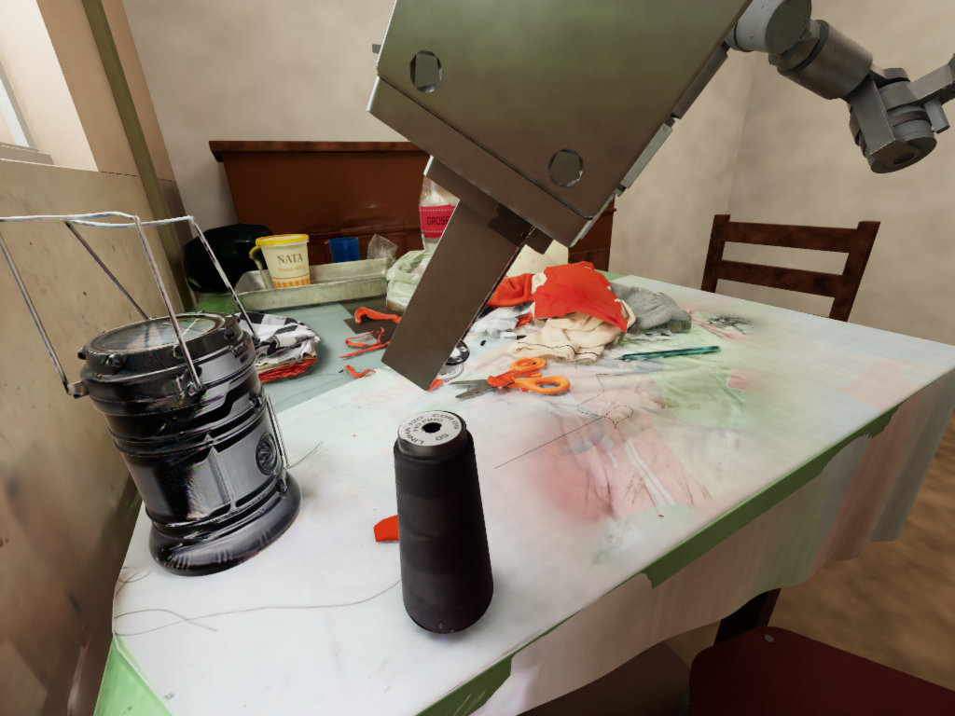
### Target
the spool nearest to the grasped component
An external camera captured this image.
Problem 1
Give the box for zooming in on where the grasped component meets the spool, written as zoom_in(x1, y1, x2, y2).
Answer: zoom_in(370, 320, 530, 480)
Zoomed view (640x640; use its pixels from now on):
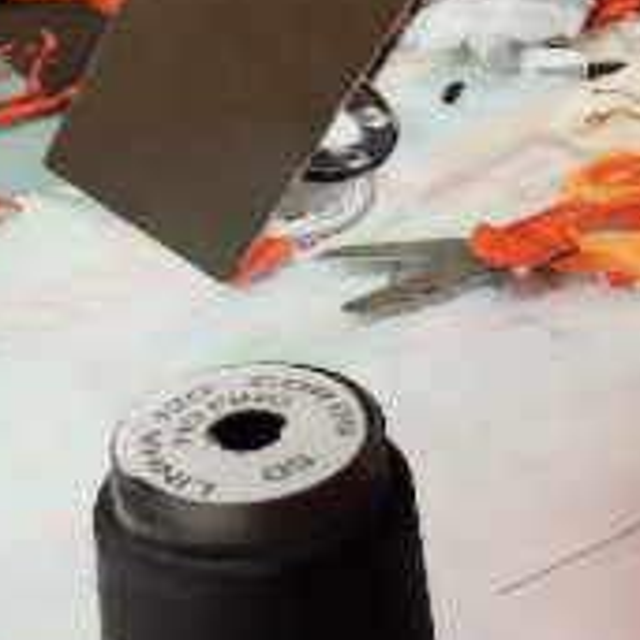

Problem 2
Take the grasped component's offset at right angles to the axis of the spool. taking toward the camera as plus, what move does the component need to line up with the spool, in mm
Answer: +5.0 mm

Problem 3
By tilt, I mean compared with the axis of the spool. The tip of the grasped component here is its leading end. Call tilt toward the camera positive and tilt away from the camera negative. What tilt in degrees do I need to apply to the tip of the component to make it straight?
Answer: +15°

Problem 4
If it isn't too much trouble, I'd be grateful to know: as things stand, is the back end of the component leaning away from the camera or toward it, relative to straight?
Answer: Toward

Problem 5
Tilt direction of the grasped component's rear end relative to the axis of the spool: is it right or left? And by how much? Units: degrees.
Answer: right, 15°

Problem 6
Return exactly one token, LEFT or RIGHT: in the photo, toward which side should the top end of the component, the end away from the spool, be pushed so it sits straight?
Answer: LEFT

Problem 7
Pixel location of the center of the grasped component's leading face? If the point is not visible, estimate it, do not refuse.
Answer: (282, 178)

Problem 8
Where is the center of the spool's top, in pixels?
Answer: (248, 432)

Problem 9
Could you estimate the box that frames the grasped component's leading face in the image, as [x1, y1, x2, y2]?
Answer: [187, 120, 374, 240]

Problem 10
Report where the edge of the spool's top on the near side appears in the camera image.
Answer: (253, 514)

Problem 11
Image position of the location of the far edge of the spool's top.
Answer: (244, 362)

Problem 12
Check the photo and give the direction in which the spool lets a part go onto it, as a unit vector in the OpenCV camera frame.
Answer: [0.03, 0.92, 0.40]

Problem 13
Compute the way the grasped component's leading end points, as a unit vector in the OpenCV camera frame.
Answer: [-0.26, 0.78, 0.57]

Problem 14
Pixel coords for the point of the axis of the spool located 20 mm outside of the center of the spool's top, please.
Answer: (234, 279)

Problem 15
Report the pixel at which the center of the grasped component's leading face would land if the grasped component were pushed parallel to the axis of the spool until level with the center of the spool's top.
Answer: (299, 404)
